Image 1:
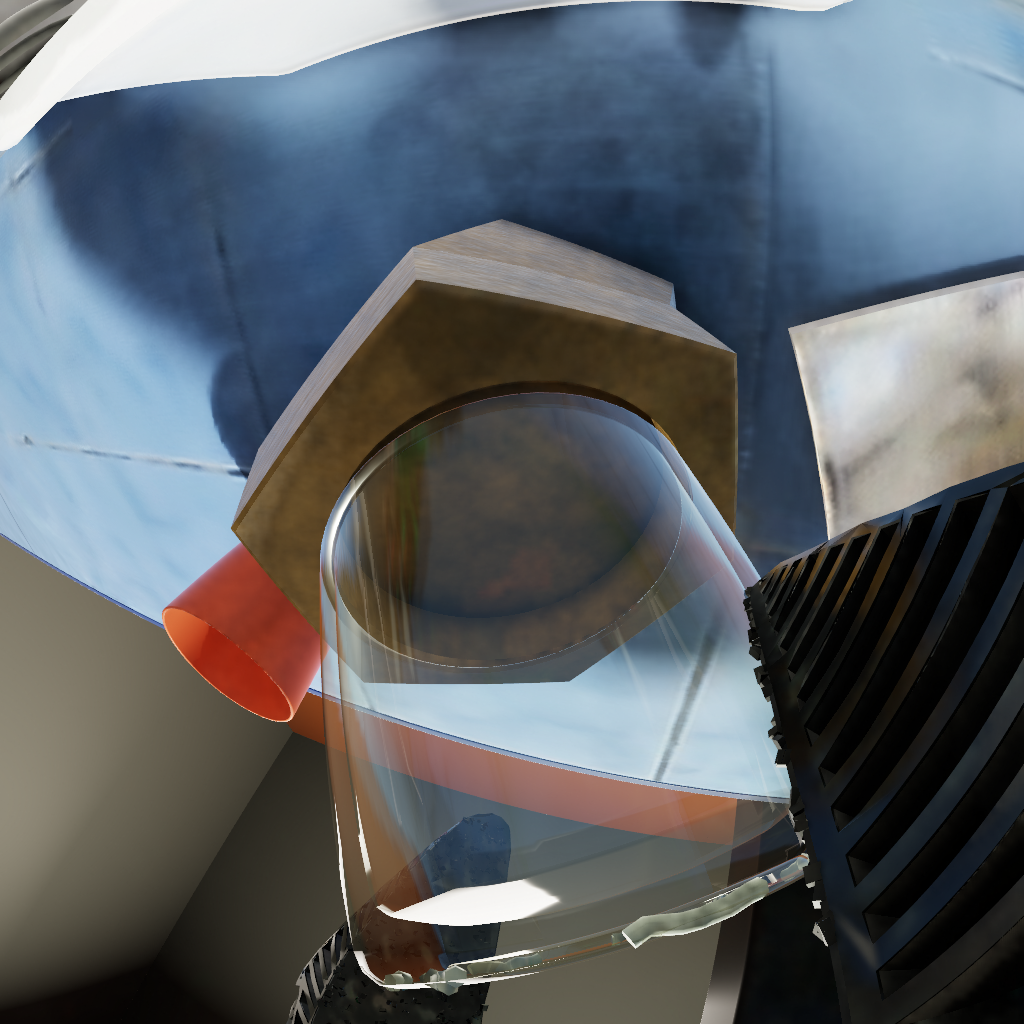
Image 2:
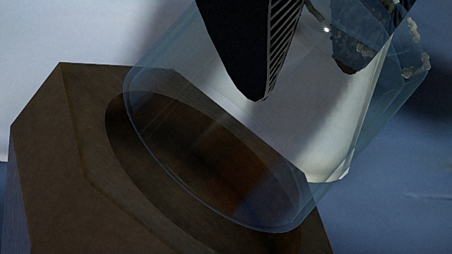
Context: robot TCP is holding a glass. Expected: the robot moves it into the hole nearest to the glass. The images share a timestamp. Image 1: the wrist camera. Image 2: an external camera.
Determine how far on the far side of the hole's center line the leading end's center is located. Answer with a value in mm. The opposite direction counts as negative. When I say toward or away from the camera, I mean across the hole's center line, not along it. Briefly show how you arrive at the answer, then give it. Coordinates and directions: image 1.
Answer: Image 1: leading end at (516, 565), hole at (519, 551)
Image 2: leading end at (215, 146), hole at (205, 175)
Let g be the gap along the axis, d the offset away from image 1's camera, and s the offset to the right in image 1
s ≈ -1.2 mm
In image 1 it looks 2.5 mm out along the axis: 0.71 g + 0.71 d + 0.01 s = 2.5
In image 2 it looks 9.4 mm out along the axis: 0.9 g - 0.38 d + 0.22 s = 9.4
Solving: g = 8.6 mm, d = -5.1 mm
Final answer: -5.1

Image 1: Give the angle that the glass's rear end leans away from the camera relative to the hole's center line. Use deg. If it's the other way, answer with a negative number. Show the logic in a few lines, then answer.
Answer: If it were straight, the glass would be seen about 46° from end-on
It's seen about 48° from end-on
Its rear end leans 48 - 46 = 2° away from the camera, so its leading end points toward the camera
Final answer: +2

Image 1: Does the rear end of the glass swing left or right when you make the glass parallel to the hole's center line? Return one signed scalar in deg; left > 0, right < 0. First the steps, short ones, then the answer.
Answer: Leading end at (516, 565)
50 mm back along its center line: (595, 816)
If it were straight, that would be at (588, 816)
The difference has a component of 7.3 px right
At about 7.3 px/mm, that's 7.3 / 7.3 = 1.0 mm
Its rear end leans asin(1.0 / 50) = 1° that way, so its leading end points left
Final answer: +1

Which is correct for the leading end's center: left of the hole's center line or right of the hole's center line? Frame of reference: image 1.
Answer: left
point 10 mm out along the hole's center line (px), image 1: (529, 585)
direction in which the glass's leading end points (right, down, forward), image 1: [-0.21, -0.64, 0.74]
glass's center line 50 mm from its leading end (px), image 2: (312, 39)
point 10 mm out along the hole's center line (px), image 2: (223, 154)
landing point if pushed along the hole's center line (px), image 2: (200, 164)
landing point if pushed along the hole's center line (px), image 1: (508, 535)
